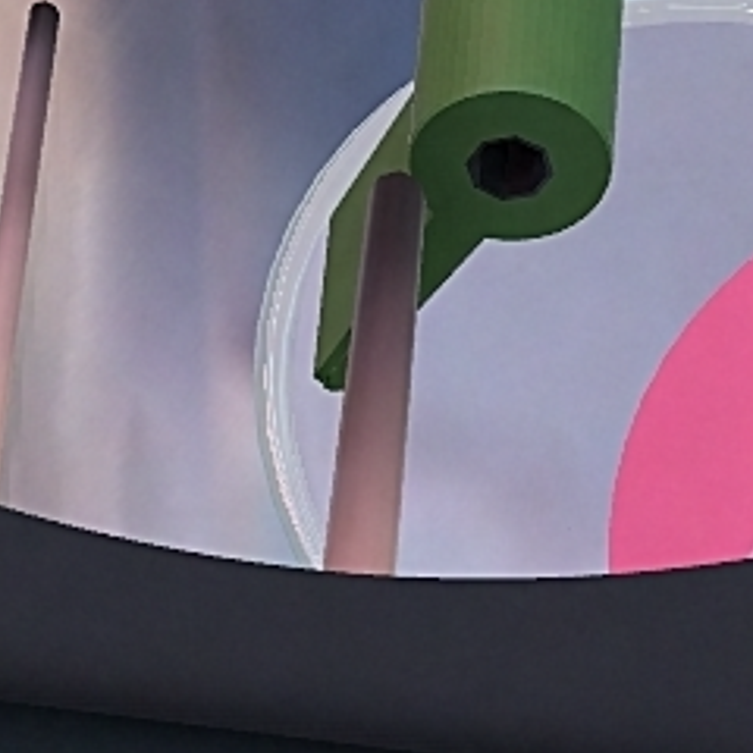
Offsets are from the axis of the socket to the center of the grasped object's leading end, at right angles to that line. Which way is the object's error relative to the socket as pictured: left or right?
Left
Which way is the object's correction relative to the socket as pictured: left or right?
Right
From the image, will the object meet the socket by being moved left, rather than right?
No
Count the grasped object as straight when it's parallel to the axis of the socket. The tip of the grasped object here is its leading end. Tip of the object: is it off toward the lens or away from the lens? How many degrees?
Away from the lens, 18.8°
